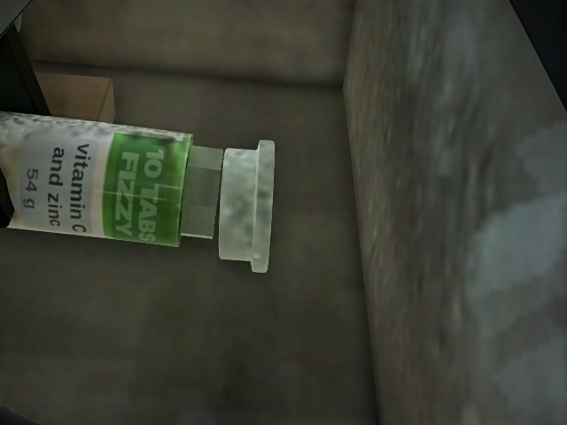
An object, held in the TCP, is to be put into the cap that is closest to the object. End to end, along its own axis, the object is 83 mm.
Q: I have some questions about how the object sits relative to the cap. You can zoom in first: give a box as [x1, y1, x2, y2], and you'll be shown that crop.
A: [0, 10, 340, 350]
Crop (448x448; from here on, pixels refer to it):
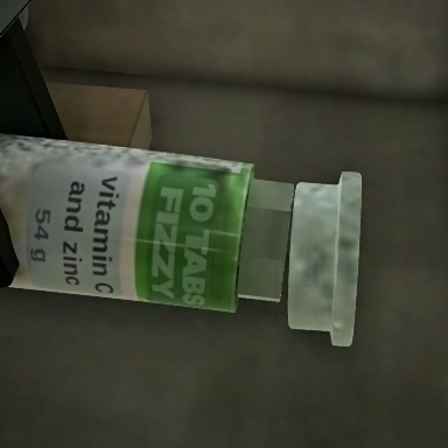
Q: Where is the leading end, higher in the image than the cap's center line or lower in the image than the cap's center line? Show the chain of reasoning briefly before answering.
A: Leading end at [286, 244], cap at [294, 255]
Gap along the axis ≈ 1.5 mm
Pushed straight in, it lands at [294, 244]
Its miss has a component of 11.0 px toward the top of the picture
Scale that way ≈ 5.1 px/mm
Offset = 11.0 / 5.1 = 2.2 mm
Answer: Higher
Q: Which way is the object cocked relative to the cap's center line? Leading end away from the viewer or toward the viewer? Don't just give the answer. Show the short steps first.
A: Leading end at [286, 244]
50 mm back along its center line: [23, 212]
If it were straight, that would be at [27, 230]
The difference has a component of 5.5 px toward the viewer
At about 1.93 px/mm, that's 5.5 / 1.93 = 2.8 mm
Its rear end leans asin(2.8 / 50) = 3° that way, so its leading end points away from the viewer
Answer: Away
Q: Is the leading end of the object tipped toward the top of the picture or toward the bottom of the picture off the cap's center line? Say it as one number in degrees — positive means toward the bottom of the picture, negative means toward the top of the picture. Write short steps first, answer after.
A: Leading end at [286, 244]
50 mm back along its center line: [23, 212]
If it were straight, that would be at [27, 230]
The difference has a component of 17.5 px toward the top of the picture
At about 5.23 px/mm, that's 17.5 / 5.23 = 3.3 mm
Its rear end leans asin(3.3 / 50) = 4° that way, so its leading end points toward the bottom of the picture
Answer: 4
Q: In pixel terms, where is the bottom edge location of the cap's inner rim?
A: [290, 325]
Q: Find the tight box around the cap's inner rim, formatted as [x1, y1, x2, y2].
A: [289, 186, 299, 324]
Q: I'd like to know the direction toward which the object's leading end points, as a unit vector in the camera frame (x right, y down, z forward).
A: [0.99, 0.12, 0.10]
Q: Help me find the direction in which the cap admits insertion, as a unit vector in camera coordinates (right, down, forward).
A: [1.00, 0.05, 0.04]
